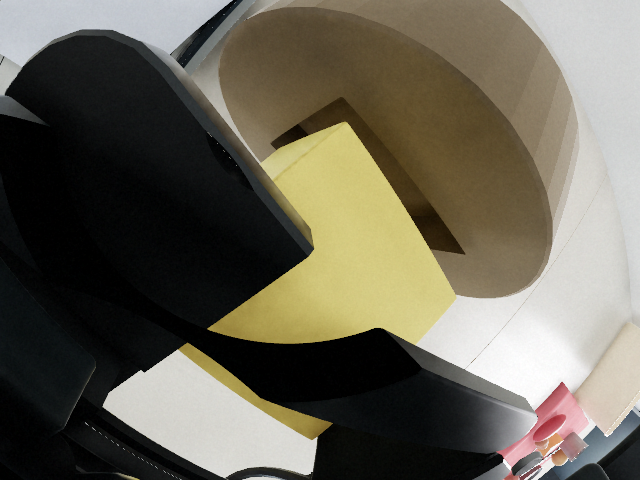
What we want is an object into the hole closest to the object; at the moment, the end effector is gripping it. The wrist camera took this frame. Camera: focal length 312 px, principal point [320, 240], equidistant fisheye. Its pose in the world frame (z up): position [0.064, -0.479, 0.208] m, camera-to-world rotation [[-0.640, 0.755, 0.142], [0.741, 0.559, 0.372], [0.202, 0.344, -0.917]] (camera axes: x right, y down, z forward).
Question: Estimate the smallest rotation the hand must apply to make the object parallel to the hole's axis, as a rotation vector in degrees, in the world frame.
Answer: [-3, -6, 6]

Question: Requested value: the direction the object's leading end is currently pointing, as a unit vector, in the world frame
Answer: [-0.95, 0.22, -0.23]

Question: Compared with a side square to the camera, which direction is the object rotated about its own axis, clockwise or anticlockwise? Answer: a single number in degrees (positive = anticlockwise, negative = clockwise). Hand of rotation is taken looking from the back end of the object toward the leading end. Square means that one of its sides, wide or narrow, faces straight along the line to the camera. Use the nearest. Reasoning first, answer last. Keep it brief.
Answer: Across its leading end, its midline runs from [304, 136] to [403, 272]
Square to the camera, that would run from [297, 147] to [420, 277]
So it's rolled about 23° clockwise
Final answer: -23

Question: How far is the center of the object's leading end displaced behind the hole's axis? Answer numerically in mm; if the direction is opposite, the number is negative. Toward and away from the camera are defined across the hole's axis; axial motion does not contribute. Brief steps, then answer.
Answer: Leading end at [359, 211], hole at [357, 190]
Gap along the axis ≈ 6.8 mm
Pushed straight in, it lands at [371, 196]
Its miss has a component of 3.6 px toward the viewer
Scale that way ≈ 1.19 px/mm
Offset = 3.6 / 1.19 = 3.0 mm
Final answer: -3.0

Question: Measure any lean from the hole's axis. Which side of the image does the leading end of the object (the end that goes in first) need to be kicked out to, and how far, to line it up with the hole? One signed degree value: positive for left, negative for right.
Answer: 9°

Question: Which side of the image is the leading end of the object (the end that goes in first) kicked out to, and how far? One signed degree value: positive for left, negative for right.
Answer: -9°

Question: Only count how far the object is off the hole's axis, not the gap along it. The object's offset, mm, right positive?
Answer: 4.9 mm

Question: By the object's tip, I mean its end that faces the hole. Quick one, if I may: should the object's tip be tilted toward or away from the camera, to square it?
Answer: Away

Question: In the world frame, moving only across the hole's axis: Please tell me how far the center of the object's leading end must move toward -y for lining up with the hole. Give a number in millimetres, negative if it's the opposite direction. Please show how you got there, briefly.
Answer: Move to the right ≈ -4.9 mm, along [-0.05, 0.92, 0.39]
Move away from the viewer ≈ 3.0 mm, along [0.35, 0.38, -0.86]
y: -4.9 × 0.92 + 3.0 × 0.38 = -3.4 mm
Final answer: 3.4

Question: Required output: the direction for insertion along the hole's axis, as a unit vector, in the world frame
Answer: [-0.94, 0.09, -0.34]
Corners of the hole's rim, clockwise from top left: [269, 143], [342, 95], [466, 254], [364, 238]
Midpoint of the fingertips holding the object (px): [291, 272]
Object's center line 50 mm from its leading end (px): [246, 317]
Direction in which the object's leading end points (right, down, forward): [0.72, -0.68, 0.16]
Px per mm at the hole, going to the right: 2.9
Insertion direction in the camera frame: [0.60, -0.77, 0.21]
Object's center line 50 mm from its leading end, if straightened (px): [264, 335]
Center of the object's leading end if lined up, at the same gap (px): [346, 204]
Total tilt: 9 degrees
